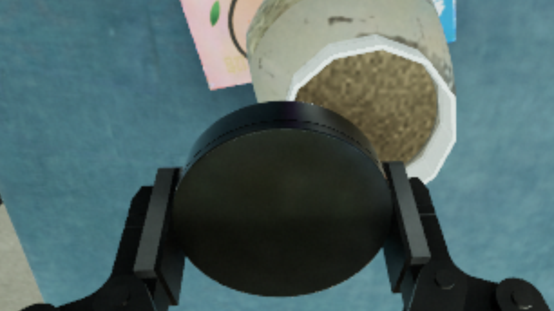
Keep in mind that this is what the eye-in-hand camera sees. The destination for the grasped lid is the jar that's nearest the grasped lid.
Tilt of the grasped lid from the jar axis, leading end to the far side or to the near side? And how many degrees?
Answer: 4.1° to the near side
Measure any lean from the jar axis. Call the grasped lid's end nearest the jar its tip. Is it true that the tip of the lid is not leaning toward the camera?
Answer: No
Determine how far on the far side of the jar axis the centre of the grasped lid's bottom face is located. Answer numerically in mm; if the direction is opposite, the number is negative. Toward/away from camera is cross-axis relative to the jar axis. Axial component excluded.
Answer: 13.1
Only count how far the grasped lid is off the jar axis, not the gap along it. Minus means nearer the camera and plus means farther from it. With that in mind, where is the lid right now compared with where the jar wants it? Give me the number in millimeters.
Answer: +13.1 mm
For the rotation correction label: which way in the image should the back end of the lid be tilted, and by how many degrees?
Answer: Left, 2.6°
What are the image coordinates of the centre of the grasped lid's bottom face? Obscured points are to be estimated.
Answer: [284, 191]
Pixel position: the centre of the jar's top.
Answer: [369, 135]
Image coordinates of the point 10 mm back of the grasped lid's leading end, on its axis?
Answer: [284, 210]
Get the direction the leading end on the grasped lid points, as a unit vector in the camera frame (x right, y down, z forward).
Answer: [-0.09, -0.55, 0.83]
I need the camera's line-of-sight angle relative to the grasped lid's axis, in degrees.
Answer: 36.5
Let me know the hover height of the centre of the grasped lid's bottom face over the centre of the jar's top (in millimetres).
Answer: 7.1
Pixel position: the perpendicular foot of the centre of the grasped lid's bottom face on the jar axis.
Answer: [372, 145]
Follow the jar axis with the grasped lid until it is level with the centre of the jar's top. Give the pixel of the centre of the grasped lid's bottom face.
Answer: [284, 179]
